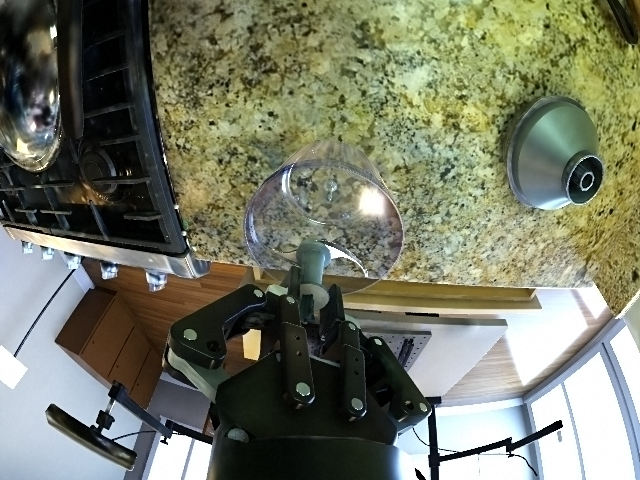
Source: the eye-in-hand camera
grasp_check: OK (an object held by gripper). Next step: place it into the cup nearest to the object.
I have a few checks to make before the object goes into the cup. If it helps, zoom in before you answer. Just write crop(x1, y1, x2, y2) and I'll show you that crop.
crop(210, 130, 470, 390)
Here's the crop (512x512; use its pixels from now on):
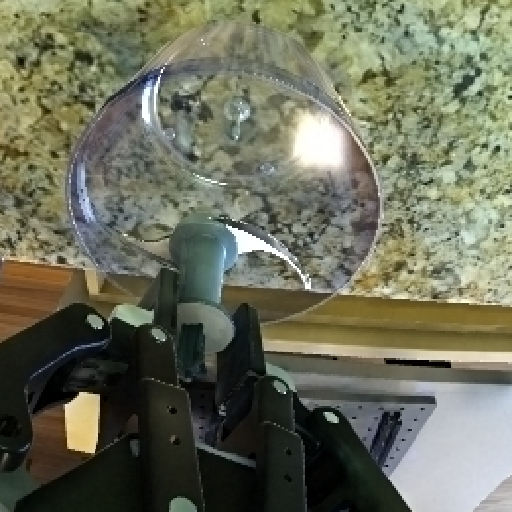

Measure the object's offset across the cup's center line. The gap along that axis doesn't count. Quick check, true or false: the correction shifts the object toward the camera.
True

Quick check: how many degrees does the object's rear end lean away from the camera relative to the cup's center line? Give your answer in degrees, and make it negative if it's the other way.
-6

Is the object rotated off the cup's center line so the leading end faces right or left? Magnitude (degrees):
3 degrees left

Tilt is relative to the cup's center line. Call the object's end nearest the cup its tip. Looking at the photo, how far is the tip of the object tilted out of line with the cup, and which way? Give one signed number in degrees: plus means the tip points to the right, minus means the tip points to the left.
-3°

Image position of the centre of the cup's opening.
(220, 219)

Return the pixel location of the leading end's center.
(205, 236)

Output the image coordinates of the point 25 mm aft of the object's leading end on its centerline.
(201, 273)

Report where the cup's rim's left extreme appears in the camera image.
(69, 193)

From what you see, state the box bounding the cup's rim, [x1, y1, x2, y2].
[70, 73, 377, 321]

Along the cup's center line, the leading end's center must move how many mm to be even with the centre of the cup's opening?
2 mm

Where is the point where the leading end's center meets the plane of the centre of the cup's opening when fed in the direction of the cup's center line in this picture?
(205, 233)
